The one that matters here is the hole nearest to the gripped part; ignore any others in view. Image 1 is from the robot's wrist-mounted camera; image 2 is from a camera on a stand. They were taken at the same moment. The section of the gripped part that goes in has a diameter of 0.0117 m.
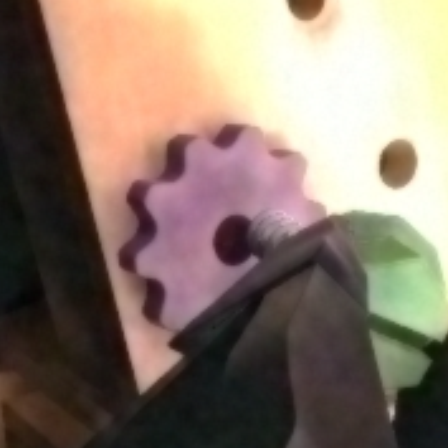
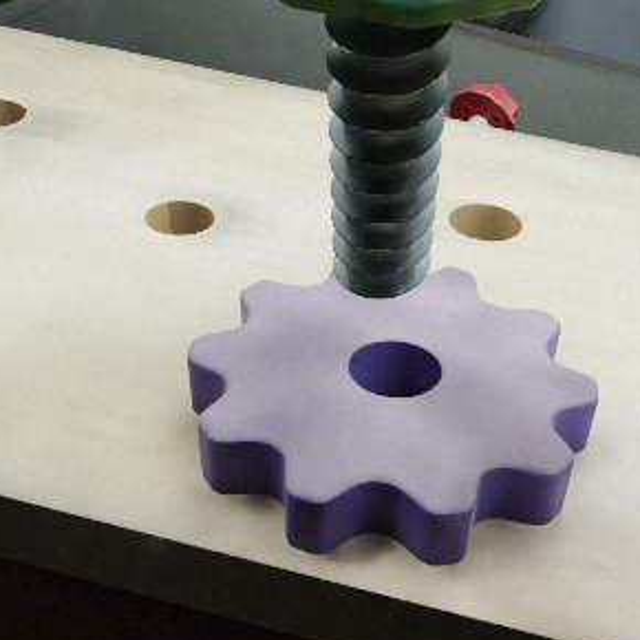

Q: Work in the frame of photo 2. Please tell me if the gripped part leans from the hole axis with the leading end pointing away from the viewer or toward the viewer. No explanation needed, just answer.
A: away
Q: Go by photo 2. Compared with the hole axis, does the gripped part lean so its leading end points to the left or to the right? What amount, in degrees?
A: 1 degree right
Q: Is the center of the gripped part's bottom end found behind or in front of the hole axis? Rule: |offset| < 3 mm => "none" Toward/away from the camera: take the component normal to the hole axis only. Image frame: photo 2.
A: none
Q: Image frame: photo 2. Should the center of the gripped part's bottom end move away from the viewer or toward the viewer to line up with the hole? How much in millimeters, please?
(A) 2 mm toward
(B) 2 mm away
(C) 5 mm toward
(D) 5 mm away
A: A
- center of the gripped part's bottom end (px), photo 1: (268, 230)
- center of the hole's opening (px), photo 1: (235, 240)
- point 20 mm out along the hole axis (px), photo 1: (286, 253)
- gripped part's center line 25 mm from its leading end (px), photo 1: (309, 265)
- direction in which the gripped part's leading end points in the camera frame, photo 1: [-0.20, -0.34, 0.92]
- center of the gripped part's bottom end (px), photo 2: (376, 271)
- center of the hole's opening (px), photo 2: (395, 367)
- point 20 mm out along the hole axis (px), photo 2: (406, 225)
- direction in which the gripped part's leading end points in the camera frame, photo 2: [-0.08, 0.45, 0.89]
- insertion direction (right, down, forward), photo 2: [-0.10, 0.69, 0.72]
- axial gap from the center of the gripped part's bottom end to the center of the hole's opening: 12 mm
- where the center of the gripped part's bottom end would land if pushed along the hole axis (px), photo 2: (371, 354)
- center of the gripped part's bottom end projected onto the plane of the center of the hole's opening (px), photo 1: (237, 223)
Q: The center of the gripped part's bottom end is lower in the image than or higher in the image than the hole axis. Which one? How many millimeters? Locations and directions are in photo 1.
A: 4 mm higher
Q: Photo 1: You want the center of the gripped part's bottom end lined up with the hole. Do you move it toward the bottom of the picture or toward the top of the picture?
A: down
